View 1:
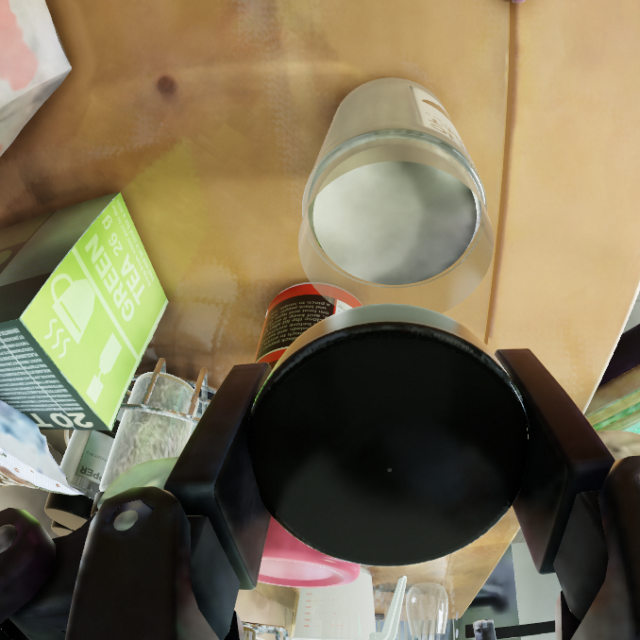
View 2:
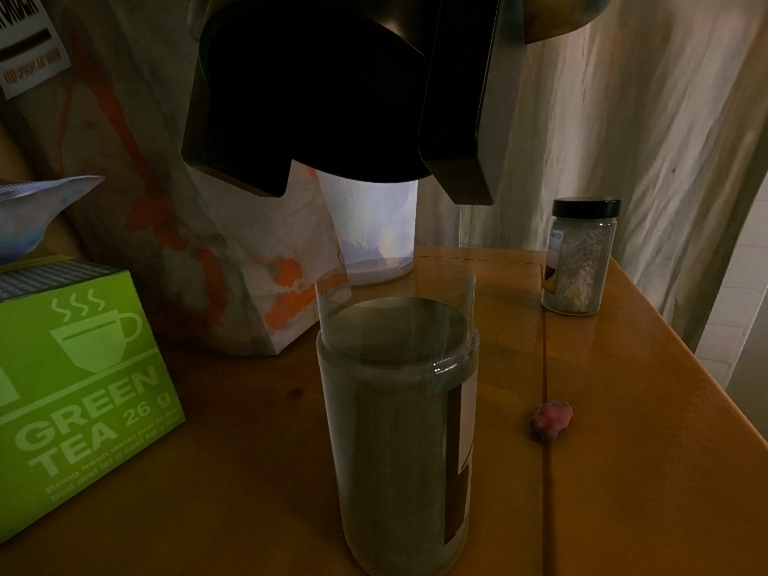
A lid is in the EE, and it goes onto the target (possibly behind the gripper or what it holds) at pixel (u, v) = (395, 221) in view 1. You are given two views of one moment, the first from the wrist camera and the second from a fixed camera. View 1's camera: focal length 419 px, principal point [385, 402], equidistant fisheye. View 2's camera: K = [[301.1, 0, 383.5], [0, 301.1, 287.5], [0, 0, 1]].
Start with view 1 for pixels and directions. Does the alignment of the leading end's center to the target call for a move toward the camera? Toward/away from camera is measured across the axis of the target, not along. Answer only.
yes
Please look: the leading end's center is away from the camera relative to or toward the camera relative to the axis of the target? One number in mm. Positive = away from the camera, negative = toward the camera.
14.8
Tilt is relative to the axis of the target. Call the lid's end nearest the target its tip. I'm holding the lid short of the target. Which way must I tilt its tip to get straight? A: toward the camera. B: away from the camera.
A
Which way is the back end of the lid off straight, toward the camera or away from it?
Toward the camera, by 28°.
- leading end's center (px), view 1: [388, 429]
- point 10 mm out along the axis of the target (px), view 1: [396, 244]
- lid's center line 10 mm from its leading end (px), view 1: [389, 460]
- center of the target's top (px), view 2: [396, 322]
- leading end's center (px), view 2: [339, 127]
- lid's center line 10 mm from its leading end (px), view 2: [350, 76]
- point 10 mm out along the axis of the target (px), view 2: [394, 287]
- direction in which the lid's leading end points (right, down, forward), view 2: [-0.20, 0.98, -0.07]
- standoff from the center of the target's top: 45.8 mm
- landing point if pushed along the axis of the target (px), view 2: [359, 346]
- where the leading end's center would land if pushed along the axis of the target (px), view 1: [387, 273]
